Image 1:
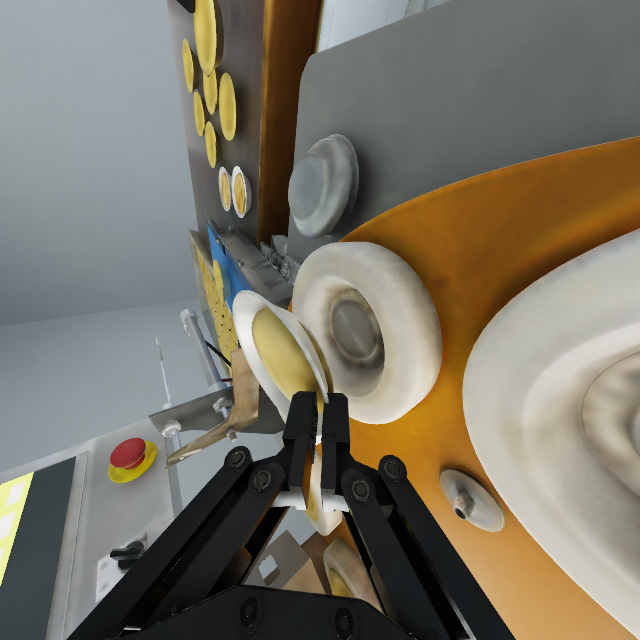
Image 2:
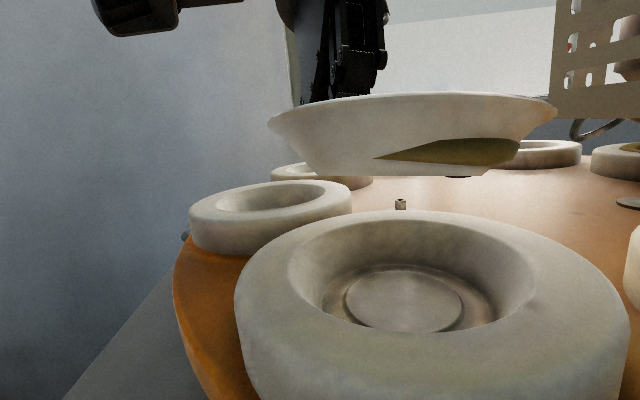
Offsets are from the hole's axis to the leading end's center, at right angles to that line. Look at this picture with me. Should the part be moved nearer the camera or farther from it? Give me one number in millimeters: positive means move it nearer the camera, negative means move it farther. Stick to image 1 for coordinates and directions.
-1 mm
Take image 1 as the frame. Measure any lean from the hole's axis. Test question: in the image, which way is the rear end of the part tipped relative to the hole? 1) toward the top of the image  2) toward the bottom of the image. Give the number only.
2
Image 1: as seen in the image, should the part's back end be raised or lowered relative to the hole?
it should be raised.
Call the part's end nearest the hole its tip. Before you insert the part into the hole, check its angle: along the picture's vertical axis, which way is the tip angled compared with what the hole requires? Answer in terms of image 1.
Up
